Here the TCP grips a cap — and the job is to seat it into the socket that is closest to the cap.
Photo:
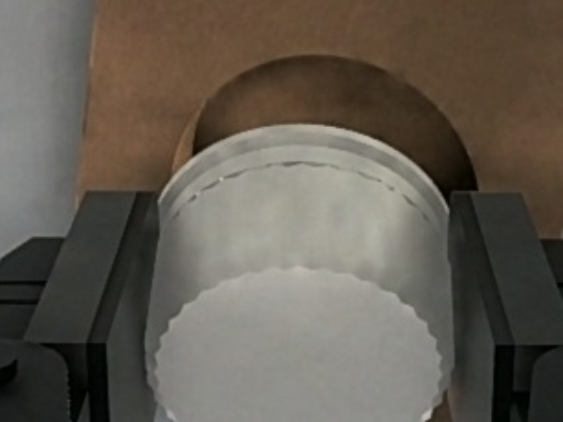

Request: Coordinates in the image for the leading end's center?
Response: [303, 248]
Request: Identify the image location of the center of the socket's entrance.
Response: [323, 205]
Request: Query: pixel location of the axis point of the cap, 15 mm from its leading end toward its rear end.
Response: [301, 348]
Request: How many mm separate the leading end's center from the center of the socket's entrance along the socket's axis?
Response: 12.2 mm
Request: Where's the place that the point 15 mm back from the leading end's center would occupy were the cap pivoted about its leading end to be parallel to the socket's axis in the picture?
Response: [280, 307]
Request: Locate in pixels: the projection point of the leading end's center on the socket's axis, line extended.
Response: [308, 246]
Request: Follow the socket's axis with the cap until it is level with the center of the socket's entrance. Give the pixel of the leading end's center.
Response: [319, 207]
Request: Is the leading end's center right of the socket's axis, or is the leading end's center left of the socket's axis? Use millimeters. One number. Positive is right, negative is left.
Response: -0.4
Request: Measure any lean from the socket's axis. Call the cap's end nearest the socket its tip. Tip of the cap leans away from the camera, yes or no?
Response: No
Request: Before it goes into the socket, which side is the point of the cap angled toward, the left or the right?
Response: It's angled toward the left.
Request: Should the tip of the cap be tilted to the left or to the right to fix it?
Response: The tip should be tilted to the right.
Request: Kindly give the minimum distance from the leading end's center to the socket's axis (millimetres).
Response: 0.5 mm
